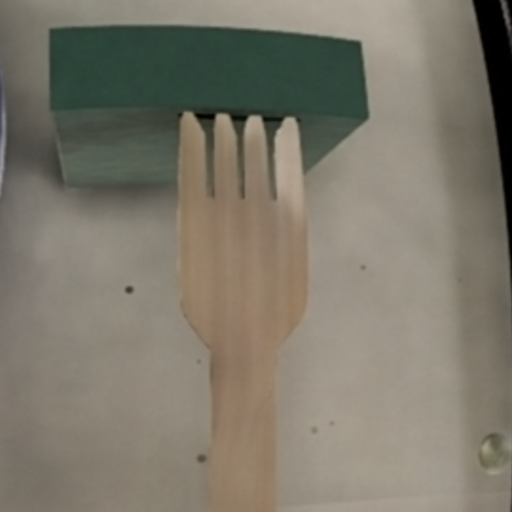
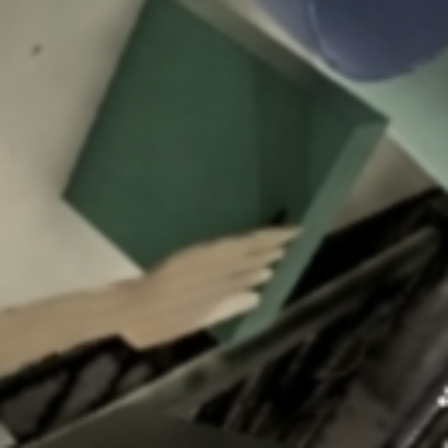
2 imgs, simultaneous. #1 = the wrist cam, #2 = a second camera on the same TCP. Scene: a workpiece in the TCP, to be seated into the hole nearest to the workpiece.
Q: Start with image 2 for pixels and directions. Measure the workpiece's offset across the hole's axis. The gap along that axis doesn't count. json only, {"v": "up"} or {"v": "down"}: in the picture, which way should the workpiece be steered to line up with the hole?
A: {"v": "up"}

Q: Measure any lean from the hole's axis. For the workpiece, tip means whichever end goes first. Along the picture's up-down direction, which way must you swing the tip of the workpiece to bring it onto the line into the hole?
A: Upward

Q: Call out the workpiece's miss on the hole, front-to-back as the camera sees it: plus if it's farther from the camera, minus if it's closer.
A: -4.8 mm

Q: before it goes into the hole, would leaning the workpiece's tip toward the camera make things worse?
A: yes
